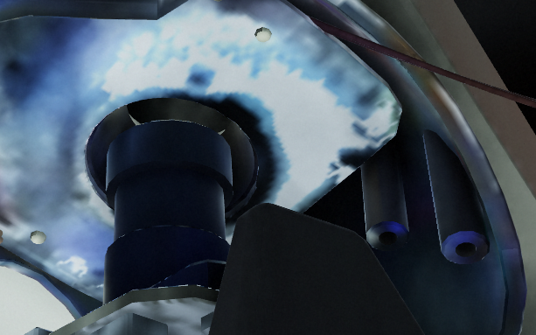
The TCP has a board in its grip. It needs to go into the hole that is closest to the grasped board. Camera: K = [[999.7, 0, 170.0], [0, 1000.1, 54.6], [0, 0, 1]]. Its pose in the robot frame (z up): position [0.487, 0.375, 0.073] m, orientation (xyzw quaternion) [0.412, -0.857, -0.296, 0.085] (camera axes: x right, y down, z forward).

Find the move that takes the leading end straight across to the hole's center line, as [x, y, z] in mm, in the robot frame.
[-4.2, 3.7, 0.0]
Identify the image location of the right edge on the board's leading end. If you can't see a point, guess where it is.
(230, 155)
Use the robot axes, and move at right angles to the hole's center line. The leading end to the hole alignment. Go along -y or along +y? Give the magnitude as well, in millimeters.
+y, 3.7 mm
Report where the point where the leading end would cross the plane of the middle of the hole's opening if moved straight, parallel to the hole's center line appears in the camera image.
(171, 136)
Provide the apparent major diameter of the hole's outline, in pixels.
174 px
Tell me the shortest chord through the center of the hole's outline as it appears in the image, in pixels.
129 px
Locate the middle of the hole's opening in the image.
(170, 167)
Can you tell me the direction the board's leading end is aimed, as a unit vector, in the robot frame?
[0.27, -0.10, -0.96]
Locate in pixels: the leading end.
(169, 152)
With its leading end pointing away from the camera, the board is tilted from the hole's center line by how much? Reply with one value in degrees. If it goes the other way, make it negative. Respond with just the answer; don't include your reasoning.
-15
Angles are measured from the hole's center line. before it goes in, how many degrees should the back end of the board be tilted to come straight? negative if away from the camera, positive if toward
+15°
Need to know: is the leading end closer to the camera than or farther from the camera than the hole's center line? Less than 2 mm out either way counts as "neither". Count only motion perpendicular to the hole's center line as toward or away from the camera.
Closer
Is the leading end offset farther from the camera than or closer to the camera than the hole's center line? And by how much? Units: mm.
Closer, 5.6 mm
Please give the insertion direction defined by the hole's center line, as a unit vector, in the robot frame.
[0.00, 0.00, -1.00]
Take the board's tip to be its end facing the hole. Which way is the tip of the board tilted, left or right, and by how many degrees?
Left, 8 degrees
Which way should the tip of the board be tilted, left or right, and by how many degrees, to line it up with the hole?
Right, 8 degrees
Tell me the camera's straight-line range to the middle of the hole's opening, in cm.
13.8 cm
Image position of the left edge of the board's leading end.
(107, 150)
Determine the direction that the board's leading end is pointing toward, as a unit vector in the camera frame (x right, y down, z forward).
[-0.01, -0.78, 0.63]
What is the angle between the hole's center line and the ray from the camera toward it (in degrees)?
42°
